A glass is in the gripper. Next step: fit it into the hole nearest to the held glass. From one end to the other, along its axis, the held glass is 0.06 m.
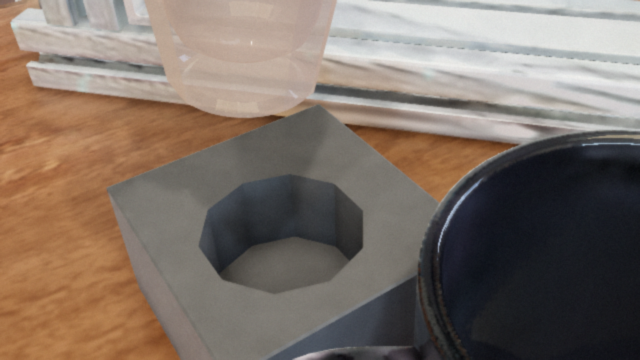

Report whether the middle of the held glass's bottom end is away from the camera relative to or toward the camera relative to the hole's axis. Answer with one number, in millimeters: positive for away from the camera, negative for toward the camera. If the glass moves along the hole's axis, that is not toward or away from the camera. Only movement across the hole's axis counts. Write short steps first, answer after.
Leading end at [244, 78], hole at [282, 228]
Gap along the axis ≈ 47.9 mm
Pushed straight in, it lands at [262, 221]
Its miss has a component of 8.6 px away from the camera
Scale that way ≈ 2.42 px/mm
Offset = 8.6 / 2.42 = 3.6 mm
Answer: 3.6
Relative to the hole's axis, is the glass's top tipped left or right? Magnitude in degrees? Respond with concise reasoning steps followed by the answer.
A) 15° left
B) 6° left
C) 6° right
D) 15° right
Leading end at [244, 78]
10 mm back along its center line: [243, 41]
If it were straight, that would be at [239, 41]
The difference has a component of 4.3 px right
At about 4.36 px/mm, that's 4.3 / 4.36 = 1.0 mm
Its top leans asin(1.0 / 10) = 6° that way, so its leading end points left
Answer: C
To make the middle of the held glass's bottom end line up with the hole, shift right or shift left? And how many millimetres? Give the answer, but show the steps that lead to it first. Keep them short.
Leading end at [244, 78], hole at [282, 228]
Gap along the axis ≈ 47.9 mm
Pushed straight in, it lands at [262, 221]
Its miss has a component of 19.6 px left
Scale that way ≈ 3.49 px/mm
Offset = 19.6 / 3.49 = 5.6 mm
Answer: right, 5.6 mm
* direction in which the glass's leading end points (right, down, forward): [-0.07, 0.77, 0.64]
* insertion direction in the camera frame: [0.03, 0.76, 0.65]
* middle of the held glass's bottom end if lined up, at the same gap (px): [268, 84]
